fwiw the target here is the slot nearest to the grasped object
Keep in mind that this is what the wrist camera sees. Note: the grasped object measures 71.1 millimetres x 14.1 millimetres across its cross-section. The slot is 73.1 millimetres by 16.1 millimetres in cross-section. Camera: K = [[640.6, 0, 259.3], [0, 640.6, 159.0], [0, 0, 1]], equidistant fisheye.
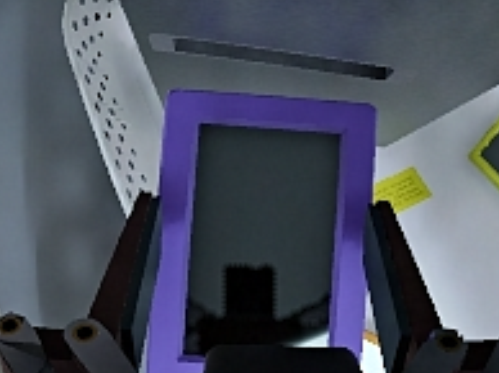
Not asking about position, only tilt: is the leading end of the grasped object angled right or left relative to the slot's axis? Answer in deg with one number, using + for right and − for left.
-3
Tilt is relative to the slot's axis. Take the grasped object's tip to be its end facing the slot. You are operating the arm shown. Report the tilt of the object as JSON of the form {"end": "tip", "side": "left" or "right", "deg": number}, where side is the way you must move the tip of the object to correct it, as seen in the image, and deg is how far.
{"end": "tip", "side": "right", "deg": 3}
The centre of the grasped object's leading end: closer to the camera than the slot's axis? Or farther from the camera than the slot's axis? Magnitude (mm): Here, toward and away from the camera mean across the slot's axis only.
Hard to tell from this view: probably between 2.0 mm closer and 11.0 mm farther. I'd look again from closer, or from another side.
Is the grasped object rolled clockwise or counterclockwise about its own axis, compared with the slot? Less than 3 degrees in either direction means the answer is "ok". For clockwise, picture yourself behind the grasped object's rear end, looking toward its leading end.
ok
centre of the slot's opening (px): x=283, y=58
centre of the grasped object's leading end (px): x=272, y=97
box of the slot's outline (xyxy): [172, 36, 397, 80]
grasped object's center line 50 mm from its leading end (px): x=262, y=246
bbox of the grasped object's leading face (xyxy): [166, 85, 378, 109]
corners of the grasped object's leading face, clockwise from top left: x=166, y=85, x=378, y=101, x=370, y=109, x=171, y=94
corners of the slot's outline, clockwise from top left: x=172, y=36, x=397, y=69, x=384, y=80, x=175, y=51
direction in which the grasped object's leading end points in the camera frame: [0.07, -0.99, 0.11]
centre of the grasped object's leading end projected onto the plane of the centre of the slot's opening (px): x=276, y=65
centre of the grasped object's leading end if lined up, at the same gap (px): x=279, y=92
